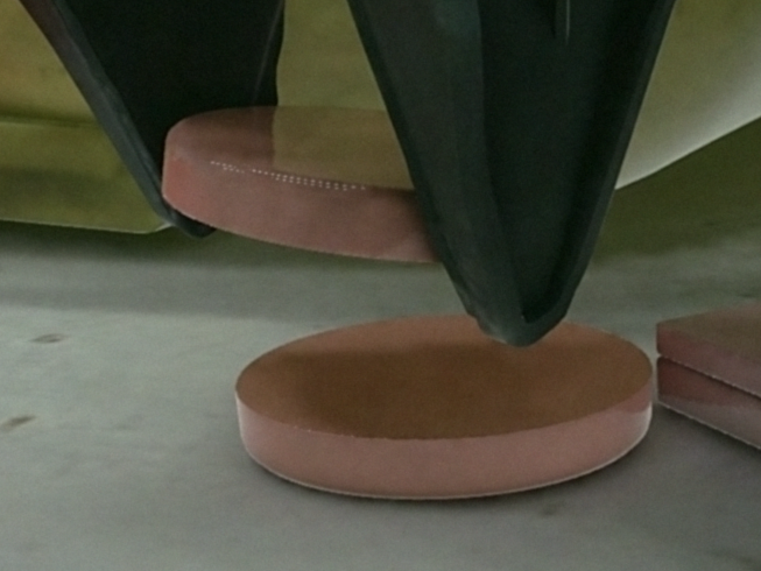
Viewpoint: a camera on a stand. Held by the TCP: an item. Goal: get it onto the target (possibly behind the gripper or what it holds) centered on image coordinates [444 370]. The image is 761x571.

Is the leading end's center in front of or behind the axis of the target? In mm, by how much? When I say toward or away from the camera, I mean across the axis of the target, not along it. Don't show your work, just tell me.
In front, 7 mm
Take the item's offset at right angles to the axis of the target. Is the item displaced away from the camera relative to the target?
No
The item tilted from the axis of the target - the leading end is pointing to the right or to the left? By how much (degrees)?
Left, 8.1 deg
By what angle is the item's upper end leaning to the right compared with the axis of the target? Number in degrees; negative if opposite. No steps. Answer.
8.1
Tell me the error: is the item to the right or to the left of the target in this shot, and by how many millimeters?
To the left, 7 millimeters
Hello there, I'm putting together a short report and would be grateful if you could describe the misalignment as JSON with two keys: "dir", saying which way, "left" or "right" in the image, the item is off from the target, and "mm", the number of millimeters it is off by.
{"dir": "left", "mm": 7}
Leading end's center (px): x=382, y=207
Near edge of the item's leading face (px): x=382, y=259
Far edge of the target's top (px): x=439, y=314
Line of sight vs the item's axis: 77.7 deg
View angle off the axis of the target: 72.9 deg
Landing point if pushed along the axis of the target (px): x=391, y=388
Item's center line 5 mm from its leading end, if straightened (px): x=381, y=170
